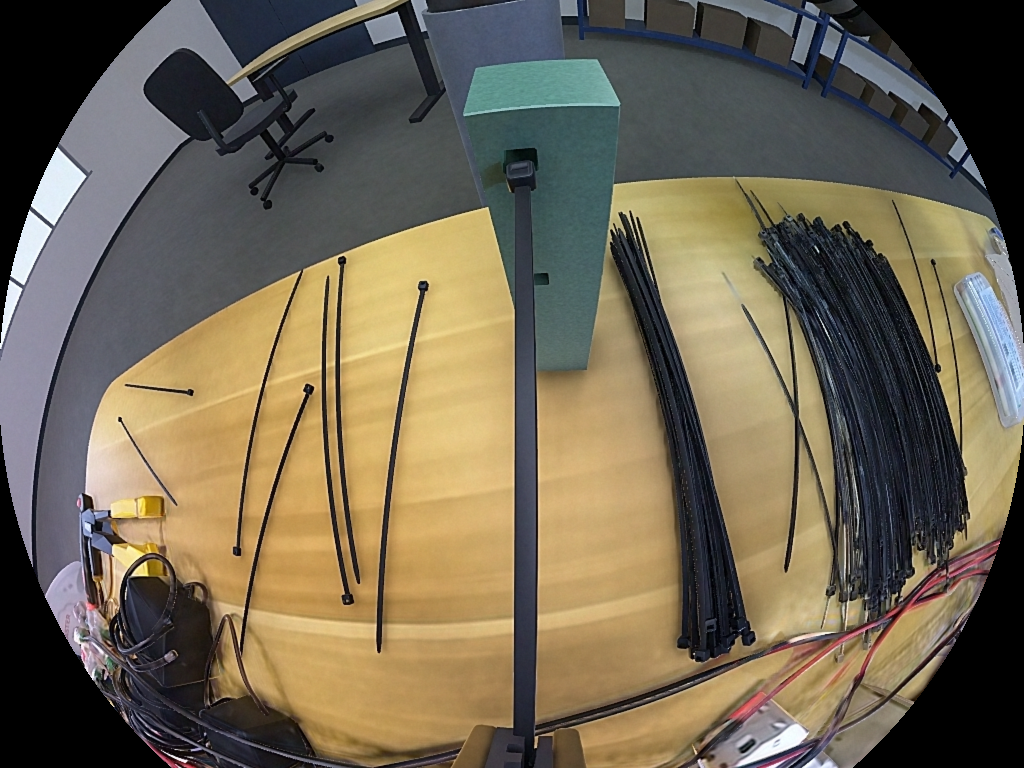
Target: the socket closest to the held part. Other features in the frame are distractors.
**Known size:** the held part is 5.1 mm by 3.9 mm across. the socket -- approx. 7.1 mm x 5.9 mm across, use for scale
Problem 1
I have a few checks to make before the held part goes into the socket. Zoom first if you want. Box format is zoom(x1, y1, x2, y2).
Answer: zoom(460, 110, 610, 260)
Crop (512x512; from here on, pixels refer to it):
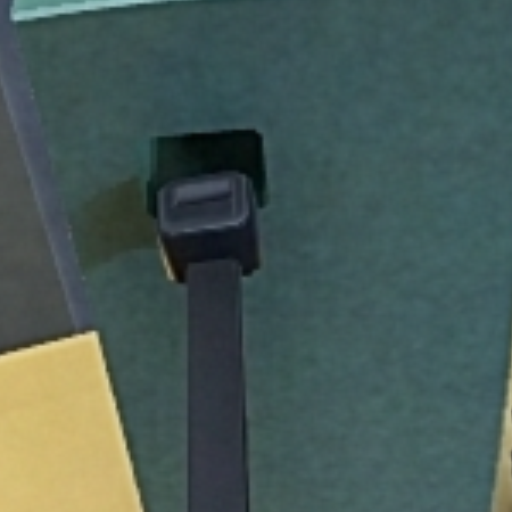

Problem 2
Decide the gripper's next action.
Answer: Turn the held part 5° clockwise, as seen from its rear end. Then push it straight in.

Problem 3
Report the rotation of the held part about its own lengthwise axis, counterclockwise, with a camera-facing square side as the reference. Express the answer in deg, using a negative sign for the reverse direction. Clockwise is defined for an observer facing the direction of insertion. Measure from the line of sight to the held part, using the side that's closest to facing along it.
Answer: +11
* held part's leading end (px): (209, 198)
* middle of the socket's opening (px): (202, 174)
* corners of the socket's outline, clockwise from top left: (132, 139), (261, 128), (269, 208), (148, 218)
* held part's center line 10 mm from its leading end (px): (212, 314)
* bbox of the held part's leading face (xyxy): [155, 165, 261, 231]
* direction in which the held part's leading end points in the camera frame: [0.00, -0.95, 0.31]
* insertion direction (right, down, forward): [0.01, -0.95, 0.32]
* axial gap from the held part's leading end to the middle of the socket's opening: 2.5 mm
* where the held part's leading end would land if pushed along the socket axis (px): (209, 174)
